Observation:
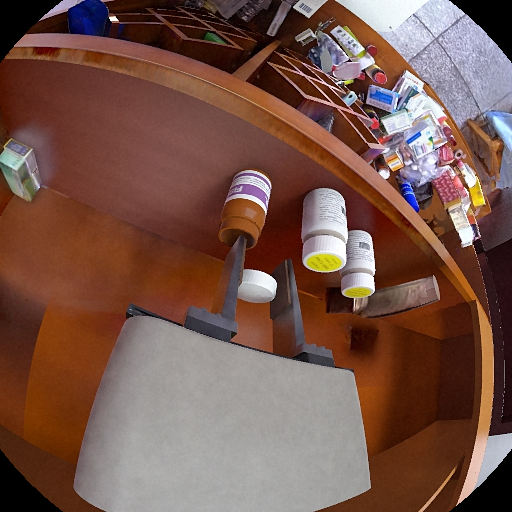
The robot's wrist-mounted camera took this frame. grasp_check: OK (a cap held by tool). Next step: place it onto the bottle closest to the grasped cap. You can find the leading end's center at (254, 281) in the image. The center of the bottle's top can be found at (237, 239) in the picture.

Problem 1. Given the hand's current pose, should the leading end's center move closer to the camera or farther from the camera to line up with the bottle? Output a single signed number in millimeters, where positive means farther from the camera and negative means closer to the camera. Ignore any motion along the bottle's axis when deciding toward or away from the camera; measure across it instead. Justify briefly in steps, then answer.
Leading end at (254, 281), bottle at (237, 239)
Gap along the axis ≈ 25.1 mm
Pushed straight on, it lands at (259, 254)
Its miss has a component of 10.5 px farther from the camera
Scale that way ≈ 0.62 px/mm
Offset = 10.5 / 0.62 = 16.9 mm
Answer: -16.9
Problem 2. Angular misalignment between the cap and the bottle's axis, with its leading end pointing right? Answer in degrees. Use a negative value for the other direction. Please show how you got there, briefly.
Leading end at (254, 281)
10 mm back along its center line: (251, 292)
If it were straight, that would be at (251, 293)
The difference has a component of 0.3 px left
At about 1.28 px/mm, that's 0.3 / 1.28 = 0.2 mm
Its rear end leans asin(0.2 / 10) = 1° that way, so its leading end points right
Answer: 1
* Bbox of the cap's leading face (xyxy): [231, 269, 276, 292]
